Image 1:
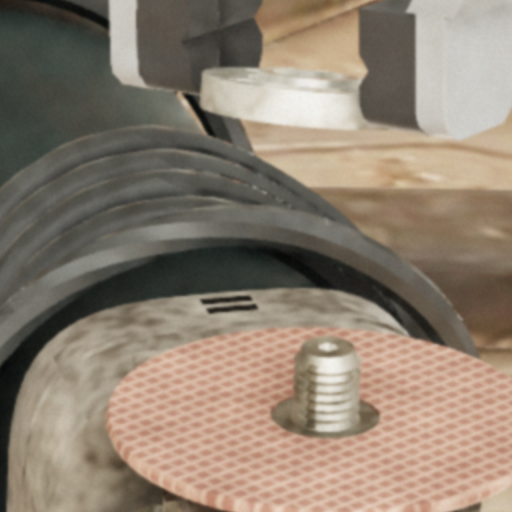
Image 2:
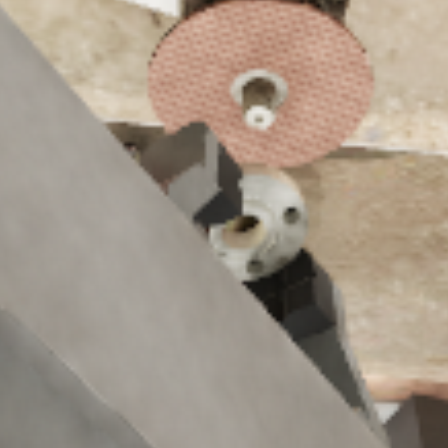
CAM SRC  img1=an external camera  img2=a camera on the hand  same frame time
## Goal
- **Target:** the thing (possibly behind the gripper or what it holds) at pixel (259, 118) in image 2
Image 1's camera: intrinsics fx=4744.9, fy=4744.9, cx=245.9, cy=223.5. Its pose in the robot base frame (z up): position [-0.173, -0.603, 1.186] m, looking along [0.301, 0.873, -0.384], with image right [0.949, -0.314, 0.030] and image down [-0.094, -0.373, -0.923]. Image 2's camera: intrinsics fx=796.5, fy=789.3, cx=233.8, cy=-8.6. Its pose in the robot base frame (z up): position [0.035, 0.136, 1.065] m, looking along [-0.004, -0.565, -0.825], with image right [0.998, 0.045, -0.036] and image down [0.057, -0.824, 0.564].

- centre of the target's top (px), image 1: [328, 347]
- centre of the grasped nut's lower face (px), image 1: [304, 115]
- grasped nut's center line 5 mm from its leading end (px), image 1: [307, 80]
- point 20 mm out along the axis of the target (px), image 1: [333, 219]
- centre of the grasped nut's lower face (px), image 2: [240, 215]
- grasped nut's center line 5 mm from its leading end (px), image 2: [243, 229]
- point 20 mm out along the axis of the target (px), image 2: [258, 173]
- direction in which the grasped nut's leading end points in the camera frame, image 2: [-0.12, -0.36, 0.92]
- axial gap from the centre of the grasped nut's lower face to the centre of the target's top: 35 mm
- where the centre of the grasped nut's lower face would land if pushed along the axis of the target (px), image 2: [244, 111]
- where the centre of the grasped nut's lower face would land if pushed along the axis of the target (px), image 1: [296, 344]

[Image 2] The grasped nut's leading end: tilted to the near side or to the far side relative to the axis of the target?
far side

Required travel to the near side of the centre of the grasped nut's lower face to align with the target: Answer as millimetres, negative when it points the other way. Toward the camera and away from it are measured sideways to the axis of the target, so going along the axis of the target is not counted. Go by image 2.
-2

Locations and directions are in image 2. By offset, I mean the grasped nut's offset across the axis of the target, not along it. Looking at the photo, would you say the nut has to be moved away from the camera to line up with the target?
Yes

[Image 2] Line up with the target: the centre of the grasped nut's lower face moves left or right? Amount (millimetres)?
4 mm right

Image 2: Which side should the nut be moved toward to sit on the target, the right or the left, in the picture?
right

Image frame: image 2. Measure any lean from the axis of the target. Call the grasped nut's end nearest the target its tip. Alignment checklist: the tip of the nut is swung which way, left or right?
left

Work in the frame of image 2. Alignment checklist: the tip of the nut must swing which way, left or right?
right

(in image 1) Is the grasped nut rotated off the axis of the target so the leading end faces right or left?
left

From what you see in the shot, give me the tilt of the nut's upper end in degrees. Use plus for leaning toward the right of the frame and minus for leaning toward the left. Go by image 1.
3°
